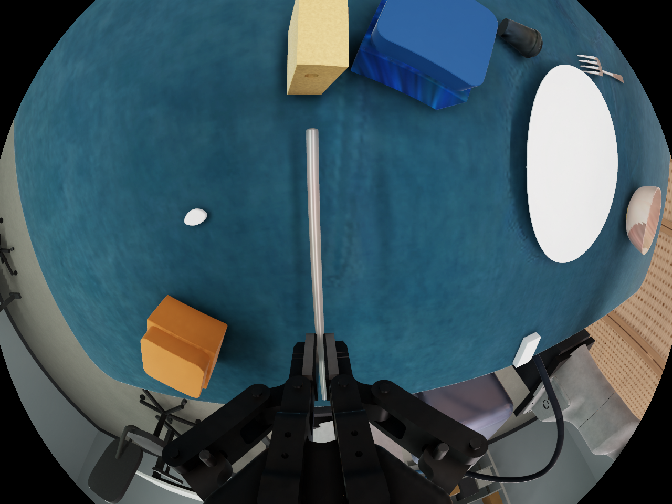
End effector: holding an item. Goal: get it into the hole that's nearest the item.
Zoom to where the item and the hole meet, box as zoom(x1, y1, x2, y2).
zoom(220, 60, 370, 210)
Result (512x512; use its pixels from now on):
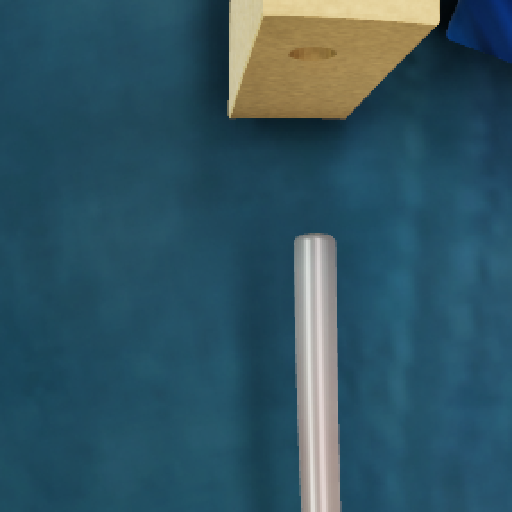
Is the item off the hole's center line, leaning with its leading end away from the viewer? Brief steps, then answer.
If it were straight, the item would be seen about 84° from end-on
It's seen about 78° from end-on
Its back end leans 84 - 78 = 6° toward the viewer, so its leading end points away from the viewer
Answer: yes
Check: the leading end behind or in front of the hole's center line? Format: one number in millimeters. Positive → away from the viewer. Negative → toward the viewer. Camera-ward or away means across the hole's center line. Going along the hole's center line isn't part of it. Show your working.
Leading end at (314, 236), hole at (312, 53)
Gap along the axis ≈ 27.5 mm
Pushed straight in, it lands at (314, 57)
Its miss has a component of 3.5 px away from the viewer
Scale that way ≈ 2.04 px/mm
Offset = 3.5 / 2.04 = 1.7 mm
Answer: +1.7
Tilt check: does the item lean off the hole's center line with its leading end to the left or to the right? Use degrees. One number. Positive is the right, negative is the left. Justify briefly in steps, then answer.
Leading end at (314, 236)
30 mm back along its center line: (318, 441)
If it were straight, that would be at (318, 439)
The difference has a component of 0.6 px to the right
At about 6.91 px/mm, that's 0.6 / 6.91 = 0.1 mm
Its back end leans asin(0.1 / 30) = 0° that way
Answer: 0
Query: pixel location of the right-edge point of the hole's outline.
(336, 53)
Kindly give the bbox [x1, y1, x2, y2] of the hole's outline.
[288, 46, 336, 60]
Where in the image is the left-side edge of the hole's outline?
(288, 54)
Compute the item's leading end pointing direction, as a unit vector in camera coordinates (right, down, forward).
[-0.02, -0.95, -0.30]
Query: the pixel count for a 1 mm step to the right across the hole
7.2
